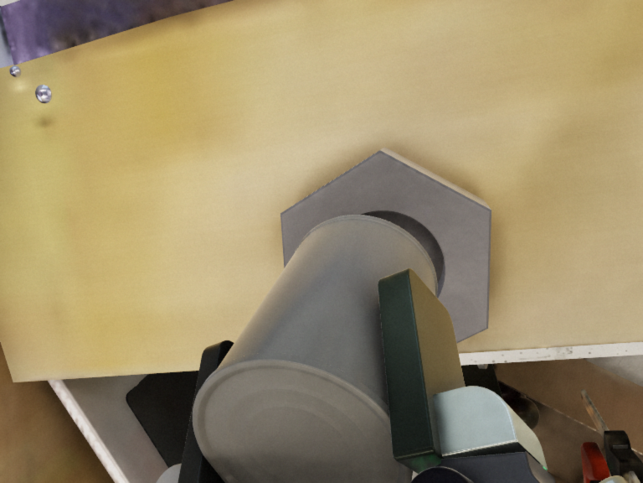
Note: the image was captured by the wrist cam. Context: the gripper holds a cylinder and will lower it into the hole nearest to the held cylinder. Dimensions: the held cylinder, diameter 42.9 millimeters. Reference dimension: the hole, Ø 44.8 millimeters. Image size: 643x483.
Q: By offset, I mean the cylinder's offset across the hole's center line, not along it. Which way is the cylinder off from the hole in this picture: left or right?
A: left

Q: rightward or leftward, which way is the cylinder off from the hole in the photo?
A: leftward

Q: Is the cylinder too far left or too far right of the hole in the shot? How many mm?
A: Left, 5.2 mm

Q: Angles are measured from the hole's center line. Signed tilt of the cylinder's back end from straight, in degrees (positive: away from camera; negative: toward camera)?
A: +13.9°

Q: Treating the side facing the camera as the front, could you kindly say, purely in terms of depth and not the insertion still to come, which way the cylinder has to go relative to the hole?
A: Toward the back

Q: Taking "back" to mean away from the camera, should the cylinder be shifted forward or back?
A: back

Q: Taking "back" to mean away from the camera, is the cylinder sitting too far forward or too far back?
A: too far forward
